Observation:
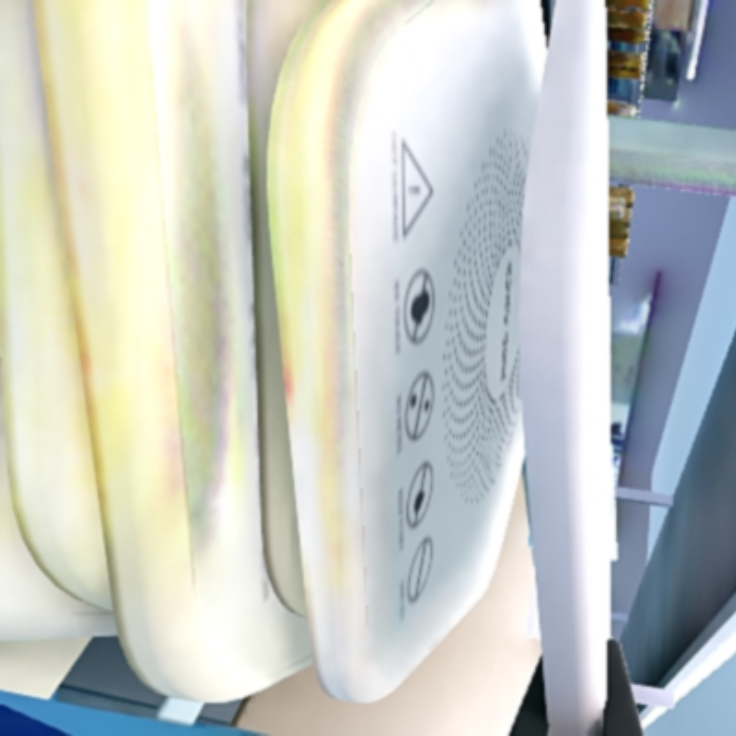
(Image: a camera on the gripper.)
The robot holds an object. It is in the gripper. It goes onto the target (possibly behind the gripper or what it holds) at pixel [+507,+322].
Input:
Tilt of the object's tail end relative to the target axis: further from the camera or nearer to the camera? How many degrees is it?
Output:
further, 1°

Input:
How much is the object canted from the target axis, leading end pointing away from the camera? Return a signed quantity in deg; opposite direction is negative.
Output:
-1

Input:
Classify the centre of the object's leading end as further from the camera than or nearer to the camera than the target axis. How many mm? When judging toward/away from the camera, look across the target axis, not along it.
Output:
Unclear from this view: somewhere between 15.0 mm nearer and 1.0 mm nearer. A closer look or another angle would help.

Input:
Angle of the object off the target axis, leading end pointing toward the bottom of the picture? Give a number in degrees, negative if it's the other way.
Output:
8

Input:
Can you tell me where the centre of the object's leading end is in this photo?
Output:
[581, 381]

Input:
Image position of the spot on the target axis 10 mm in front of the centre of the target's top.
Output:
[531, 326]

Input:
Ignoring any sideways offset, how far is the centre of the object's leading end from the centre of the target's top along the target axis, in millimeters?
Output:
34.1 mm

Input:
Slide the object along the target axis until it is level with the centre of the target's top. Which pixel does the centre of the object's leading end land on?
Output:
[495, 370]
